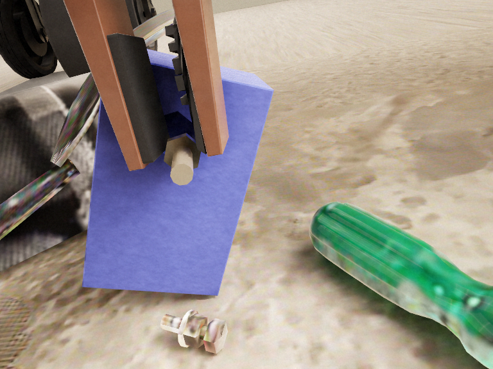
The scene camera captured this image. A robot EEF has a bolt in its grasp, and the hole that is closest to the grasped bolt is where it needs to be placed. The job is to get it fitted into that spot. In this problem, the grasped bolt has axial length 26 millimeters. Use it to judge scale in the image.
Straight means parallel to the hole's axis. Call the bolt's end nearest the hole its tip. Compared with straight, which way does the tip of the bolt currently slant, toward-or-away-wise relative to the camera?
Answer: Away from the camera
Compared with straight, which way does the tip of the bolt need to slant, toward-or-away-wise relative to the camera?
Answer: Toward the camera
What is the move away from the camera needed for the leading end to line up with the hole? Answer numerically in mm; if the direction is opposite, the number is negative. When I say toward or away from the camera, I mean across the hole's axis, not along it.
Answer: 1
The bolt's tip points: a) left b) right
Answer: b
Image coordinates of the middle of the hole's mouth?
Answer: (173, 134)
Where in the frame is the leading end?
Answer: (182, 151)
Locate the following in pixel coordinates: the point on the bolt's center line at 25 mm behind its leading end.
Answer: (181, 173)
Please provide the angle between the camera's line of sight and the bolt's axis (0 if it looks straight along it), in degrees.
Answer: 13 degrees
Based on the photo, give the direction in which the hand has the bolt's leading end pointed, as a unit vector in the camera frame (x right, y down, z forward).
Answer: [-0.15, -0.31, 0.94]
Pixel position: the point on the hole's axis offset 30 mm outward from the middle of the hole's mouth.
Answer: (175, 166)
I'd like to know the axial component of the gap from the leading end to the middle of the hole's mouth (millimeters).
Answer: 20 mm
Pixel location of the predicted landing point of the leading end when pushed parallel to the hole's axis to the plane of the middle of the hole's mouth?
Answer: (180, 132)
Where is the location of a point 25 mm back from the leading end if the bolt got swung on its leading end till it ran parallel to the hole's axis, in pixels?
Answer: (186, 184)
